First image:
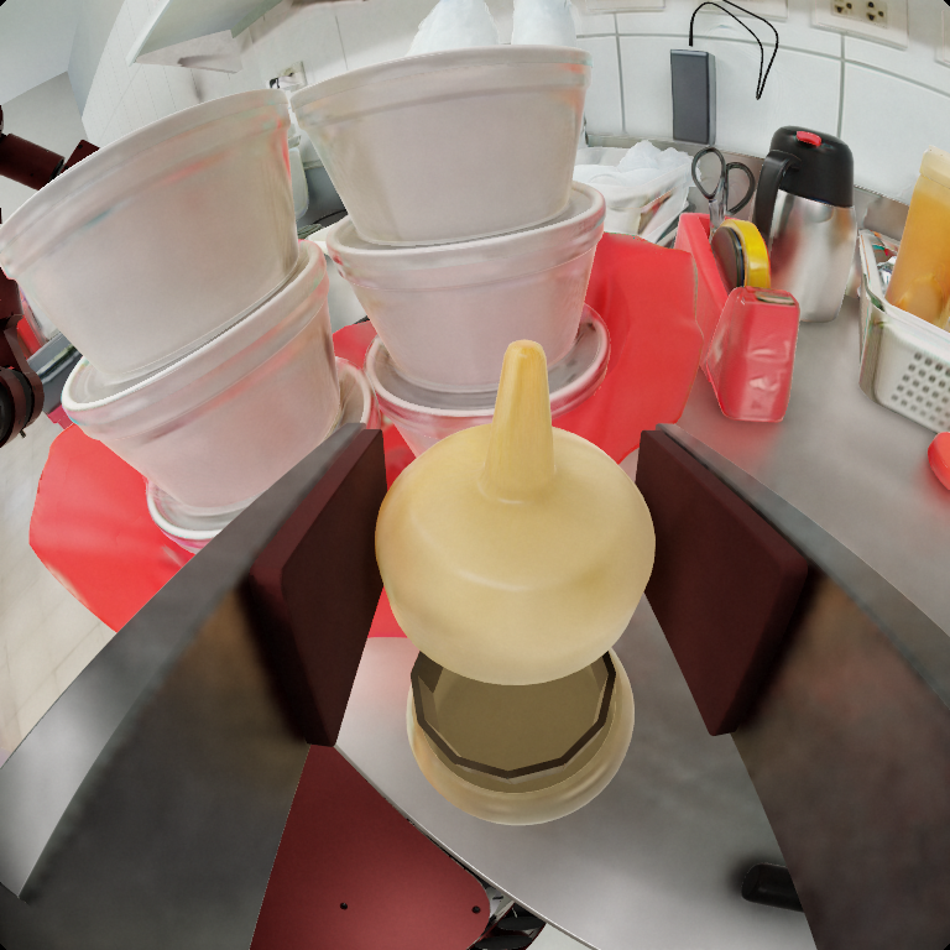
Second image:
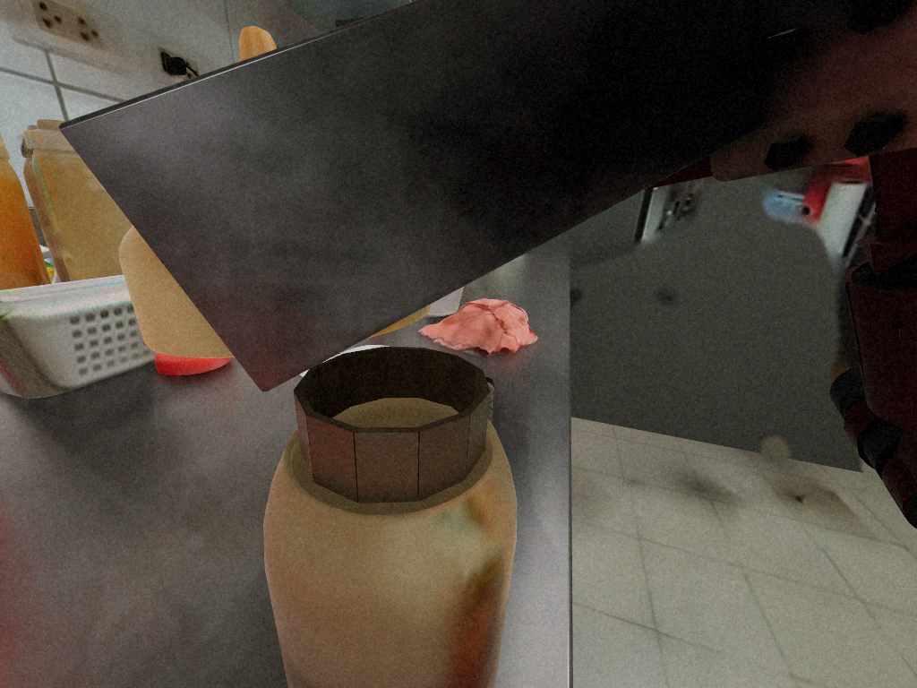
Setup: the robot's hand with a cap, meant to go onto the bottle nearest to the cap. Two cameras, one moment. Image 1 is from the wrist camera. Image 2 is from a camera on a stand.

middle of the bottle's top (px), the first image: (511, 676)
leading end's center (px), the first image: (513, 570)
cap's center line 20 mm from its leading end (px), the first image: (518, 485)
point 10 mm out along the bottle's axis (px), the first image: (506, 657)
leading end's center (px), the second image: (308, 321)
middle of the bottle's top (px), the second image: (396, 379)
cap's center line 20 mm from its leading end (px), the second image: (285, 195)
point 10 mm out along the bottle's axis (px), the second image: (395, 330)
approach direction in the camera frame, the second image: [-0.05, 0.94, 0.35]
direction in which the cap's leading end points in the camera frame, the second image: [0.06, 0.96, 0.28]
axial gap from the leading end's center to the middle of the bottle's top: 12.3 mm
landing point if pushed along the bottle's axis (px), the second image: (314, 385)
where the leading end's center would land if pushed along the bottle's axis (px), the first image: (517, 602)

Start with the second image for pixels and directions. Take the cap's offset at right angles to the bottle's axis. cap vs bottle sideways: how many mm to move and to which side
14.9 mm, right

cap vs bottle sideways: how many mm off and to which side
14.9 mm, left

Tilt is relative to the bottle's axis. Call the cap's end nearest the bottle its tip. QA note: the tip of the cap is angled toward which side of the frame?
Right

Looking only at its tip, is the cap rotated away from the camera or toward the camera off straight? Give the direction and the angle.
Toward the camera, 6°

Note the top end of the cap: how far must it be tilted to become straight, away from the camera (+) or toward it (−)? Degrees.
-6°

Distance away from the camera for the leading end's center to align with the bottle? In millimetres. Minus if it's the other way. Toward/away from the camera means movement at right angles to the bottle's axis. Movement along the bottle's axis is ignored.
0.0

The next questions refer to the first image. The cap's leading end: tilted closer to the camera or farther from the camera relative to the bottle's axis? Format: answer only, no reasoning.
closer

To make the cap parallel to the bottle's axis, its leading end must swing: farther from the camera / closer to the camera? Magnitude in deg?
3° farther

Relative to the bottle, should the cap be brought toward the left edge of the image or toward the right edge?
It should be brought toward the left edge.

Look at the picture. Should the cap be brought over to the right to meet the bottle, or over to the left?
left
